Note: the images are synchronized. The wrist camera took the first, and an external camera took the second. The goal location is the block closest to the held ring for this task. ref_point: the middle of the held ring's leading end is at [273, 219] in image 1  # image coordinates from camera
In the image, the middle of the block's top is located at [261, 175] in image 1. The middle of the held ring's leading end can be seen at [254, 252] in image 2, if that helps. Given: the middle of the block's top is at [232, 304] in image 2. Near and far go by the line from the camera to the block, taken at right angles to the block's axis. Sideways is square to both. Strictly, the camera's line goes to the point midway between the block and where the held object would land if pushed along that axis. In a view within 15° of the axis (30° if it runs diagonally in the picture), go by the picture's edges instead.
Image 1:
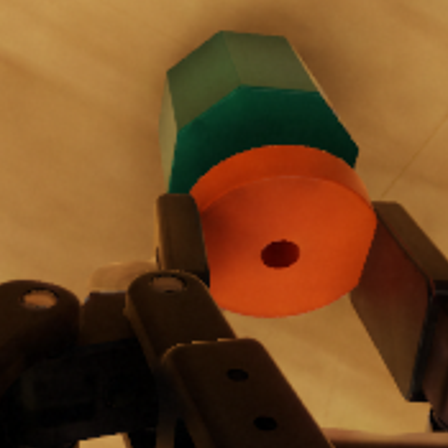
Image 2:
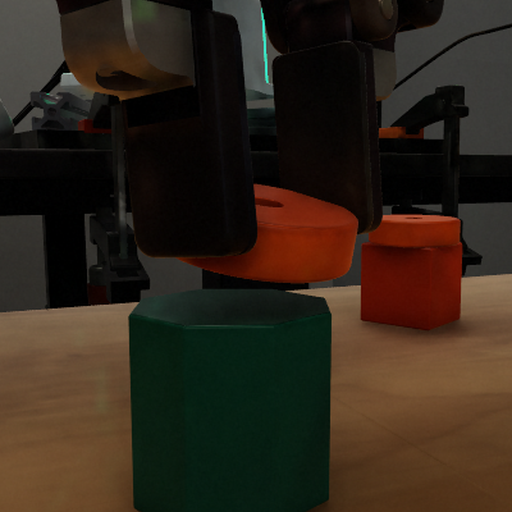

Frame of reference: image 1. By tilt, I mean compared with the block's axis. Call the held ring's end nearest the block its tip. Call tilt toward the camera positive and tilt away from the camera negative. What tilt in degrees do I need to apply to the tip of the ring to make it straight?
-11°

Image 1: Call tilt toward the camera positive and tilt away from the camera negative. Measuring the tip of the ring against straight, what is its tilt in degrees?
+11°

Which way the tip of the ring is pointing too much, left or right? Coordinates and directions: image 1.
It points too much to the right.

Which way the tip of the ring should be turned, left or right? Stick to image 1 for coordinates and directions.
It should be turned to the left.

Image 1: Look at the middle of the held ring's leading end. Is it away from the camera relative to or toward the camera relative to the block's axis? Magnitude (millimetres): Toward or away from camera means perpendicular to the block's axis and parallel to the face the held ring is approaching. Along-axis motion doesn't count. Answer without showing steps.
Away, 4.7 mm

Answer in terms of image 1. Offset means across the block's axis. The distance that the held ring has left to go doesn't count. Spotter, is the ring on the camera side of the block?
No
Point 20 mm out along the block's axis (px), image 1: [278, 222]
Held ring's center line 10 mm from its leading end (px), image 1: [280, 253]
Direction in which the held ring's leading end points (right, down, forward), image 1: [0.02, -0.66, 0.75]
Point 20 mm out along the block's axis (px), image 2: [231, 201]
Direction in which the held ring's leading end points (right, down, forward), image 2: [-0.19, 0.95, 0.26]
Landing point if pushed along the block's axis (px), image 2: [254, 306]
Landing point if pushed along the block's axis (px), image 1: [264, 195]
